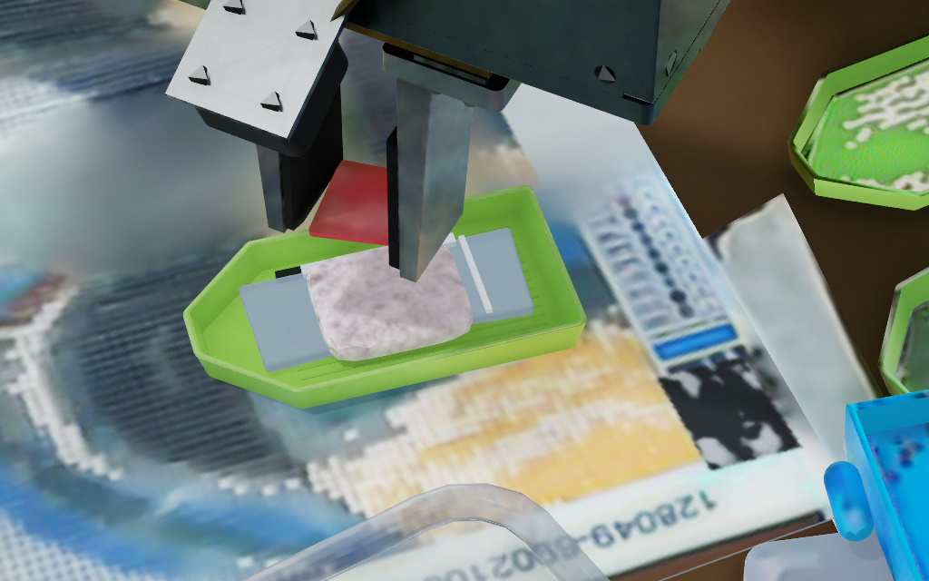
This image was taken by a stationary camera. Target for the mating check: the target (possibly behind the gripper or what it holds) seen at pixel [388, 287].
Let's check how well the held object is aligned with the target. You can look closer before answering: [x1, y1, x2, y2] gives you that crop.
[230, 100, 620, 490]
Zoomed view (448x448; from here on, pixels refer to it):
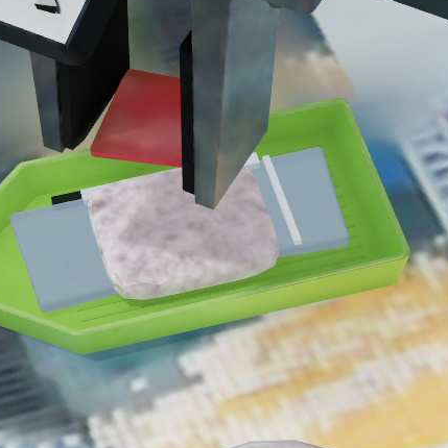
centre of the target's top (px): (182, 215)
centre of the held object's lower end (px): (162, 125)
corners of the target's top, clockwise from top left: (89, 184), (240, 152), (276, 248), (121, 281)
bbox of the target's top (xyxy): [89, 152, 276, 281]
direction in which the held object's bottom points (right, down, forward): [-0.01, 0.67, 0.74]
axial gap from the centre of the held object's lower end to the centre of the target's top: 35 mm
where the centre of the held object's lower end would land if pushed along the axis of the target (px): (169, 243)

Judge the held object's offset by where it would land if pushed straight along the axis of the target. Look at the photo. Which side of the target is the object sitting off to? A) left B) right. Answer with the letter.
A

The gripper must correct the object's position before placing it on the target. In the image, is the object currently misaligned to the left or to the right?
To the left

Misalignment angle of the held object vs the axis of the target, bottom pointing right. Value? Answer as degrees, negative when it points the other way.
-1

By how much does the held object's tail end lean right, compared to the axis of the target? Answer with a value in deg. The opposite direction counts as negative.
+1

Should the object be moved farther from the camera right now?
Yes
